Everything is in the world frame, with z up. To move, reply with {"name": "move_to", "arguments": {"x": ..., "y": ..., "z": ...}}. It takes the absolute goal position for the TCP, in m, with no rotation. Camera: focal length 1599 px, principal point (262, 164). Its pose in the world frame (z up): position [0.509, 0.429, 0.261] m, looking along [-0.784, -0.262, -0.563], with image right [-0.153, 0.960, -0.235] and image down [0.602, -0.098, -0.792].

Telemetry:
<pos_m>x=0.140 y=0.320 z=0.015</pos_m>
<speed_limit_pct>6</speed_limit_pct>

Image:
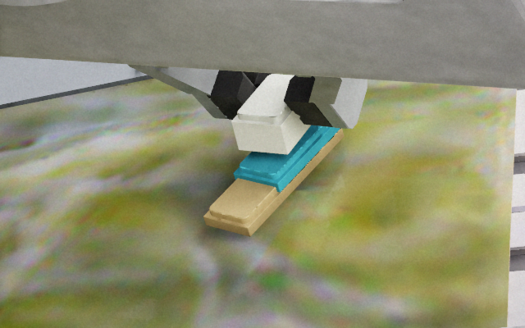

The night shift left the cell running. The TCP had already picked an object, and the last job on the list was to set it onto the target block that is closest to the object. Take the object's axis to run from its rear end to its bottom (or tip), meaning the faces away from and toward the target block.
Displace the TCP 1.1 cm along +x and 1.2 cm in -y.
{"name": "move_to", "arguments": {"x": 0.151, "y": 0.308, "z": 0.015}}
